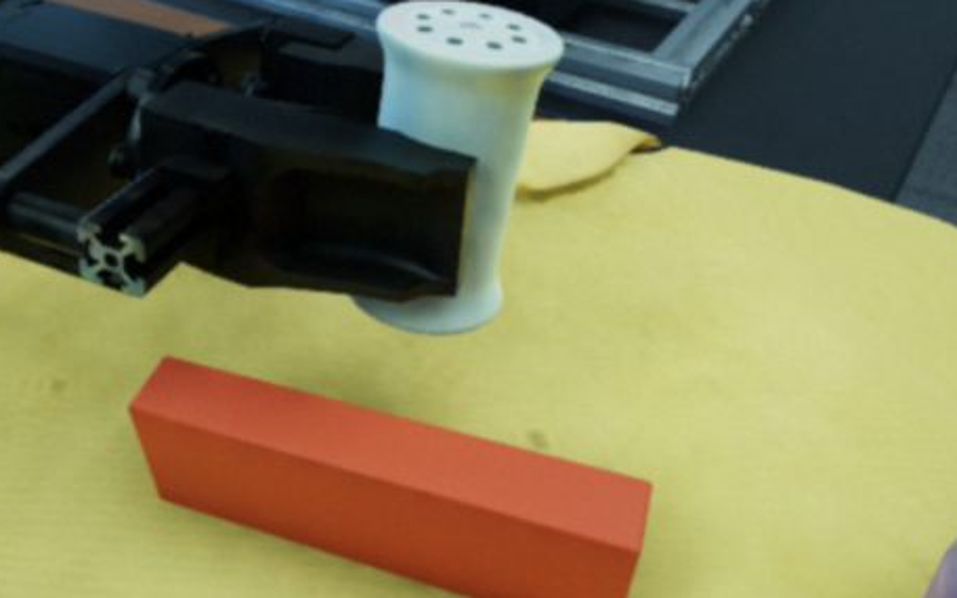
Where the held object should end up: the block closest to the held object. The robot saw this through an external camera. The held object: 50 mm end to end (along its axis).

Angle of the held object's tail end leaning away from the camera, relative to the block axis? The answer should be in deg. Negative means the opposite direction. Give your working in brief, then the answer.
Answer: If it were straight, the held object would be seen about 48° from end-on
It's seen about 57° from end-on
Its tail end leans 57 - 48 = 9° away from the camera, so its leading end points towards the camera
=> 9
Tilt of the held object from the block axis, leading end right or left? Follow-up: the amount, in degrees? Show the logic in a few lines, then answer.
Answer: Leading end at (422, 289)
30 mm back along its center line: (449, 143)
If it were straight, that would be at (421, 155)
The difference has a component of 29.5 px right
At about 6.02 px/mm, that's 29.5 / 6.02 = 4.9 mm
Its tail end leans asin(4.9 / 30) = 9° that way, so its leading end points left
=> 9° left
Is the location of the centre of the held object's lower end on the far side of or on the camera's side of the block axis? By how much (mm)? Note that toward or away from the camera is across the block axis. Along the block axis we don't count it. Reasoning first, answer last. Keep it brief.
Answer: Leading end at (422, 289), block at (372, 441)
Gap along the axis ≈ 3.3 mm
Pushed straight on, it lands at (422, 302)
Its miss has a component of 136.2 px away from the camera
Scale that way ≈ 4.15 px/mm
Offset = 136.2 / 4.15 = 32.8 mm
=> 32.8 mm to the far side
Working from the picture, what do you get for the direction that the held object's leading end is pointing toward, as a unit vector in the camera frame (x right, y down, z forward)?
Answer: [-0.10, 0.82, 0.57]
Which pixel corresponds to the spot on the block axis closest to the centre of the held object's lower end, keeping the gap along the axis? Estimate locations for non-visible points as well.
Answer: (371, 428)
